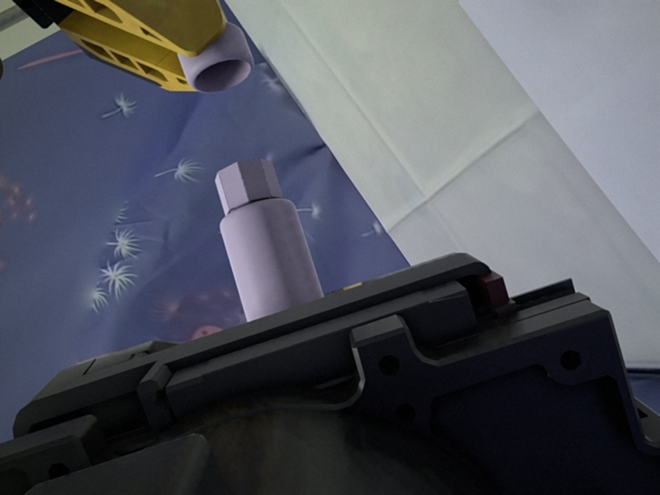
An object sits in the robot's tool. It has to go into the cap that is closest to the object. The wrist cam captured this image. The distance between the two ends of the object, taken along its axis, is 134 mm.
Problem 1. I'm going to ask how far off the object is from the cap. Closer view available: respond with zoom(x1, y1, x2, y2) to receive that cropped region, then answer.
zoom(10, 0, 420, 410)
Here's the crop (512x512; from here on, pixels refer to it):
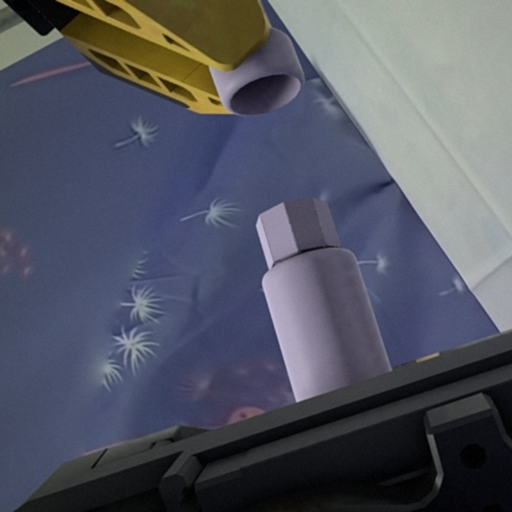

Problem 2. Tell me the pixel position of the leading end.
(291, 213)

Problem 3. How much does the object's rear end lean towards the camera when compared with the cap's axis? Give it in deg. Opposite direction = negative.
1

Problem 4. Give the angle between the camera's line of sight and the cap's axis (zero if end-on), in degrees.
63°

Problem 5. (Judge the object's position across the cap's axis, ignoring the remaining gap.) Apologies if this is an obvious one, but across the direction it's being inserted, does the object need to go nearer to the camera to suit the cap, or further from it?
further

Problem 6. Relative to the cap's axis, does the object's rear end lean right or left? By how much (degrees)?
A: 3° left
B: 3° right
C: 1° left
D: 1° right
A

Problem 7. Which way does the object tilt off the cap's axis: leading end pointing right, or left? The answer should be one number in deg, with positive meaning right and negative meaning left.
3

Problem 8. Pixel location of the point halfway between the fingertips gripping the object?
(373, 458)

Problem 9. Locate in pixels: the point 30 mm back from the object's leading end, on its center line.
(329, 339)

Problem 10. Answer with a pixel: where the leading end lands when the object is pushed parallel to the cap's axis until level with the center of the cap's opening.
(240, 78)

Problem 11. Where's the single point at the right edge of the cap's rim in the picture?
(300, 82)

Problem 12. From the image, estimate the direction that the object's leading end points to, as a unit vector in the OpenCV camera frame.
[-0.30, -0.93, 0.19]

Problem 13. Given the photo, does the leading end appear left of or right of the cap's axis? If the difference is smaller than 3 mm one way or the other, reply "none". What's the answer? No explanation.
left

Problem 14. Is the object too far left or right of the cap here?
left
